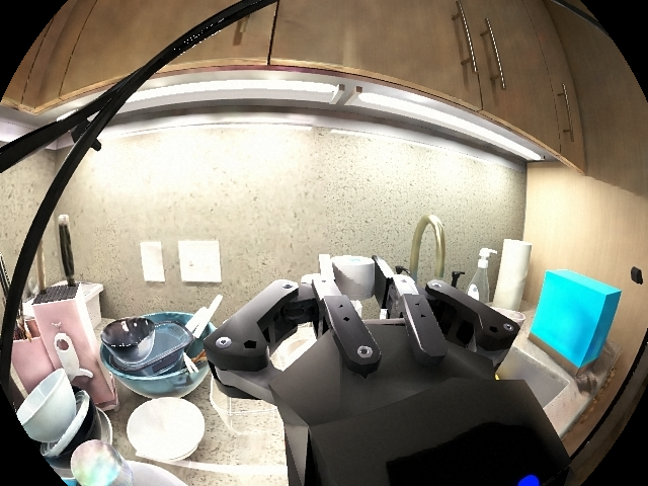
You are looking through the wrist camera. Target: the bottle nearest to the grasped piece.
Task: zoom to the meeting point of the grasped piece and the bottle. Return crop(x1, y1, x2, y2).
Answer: crop(300, 230, 410, 340)
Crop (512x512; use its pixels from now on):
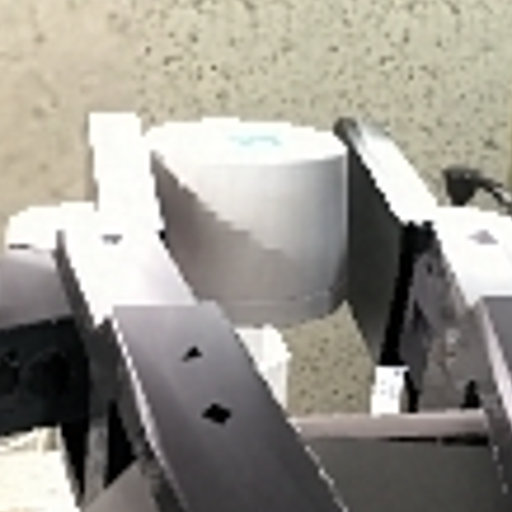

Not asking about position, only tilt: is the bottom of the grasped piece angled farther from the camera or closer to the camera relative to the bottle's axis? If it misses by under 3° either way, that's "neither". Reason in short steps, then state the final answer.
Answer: If it were straight, the grasped piece would be seen about 69° from end-on
It's seen about 71° from end-on
Its top leans 71 - 69 = 2° farther from the camera, so its bottom points closer to the camera
Final answer: neither

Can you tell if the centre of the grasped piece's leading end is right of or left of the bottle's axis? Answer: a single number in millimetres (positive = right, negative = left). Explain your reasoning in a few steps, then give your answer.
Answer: Bottom at (236, 291), bottle at (199, 343)
Gap along the axis ≈ 8.7 mm
Pushed straight on, it lands at (232, 344)
Its miss has a component of 32.4 px right
Scale that way ≈ 6.65 px/mm
Offset = 32.4 / 6.65 = 4.9 mm
Final answer: 4.9
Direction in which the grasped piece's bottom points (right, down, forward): [-0.03, 0.99, 0.12]
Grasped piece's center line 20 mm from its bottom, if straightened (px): (245, 160)
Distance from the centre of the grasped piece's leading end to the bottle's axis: 4.9 mm
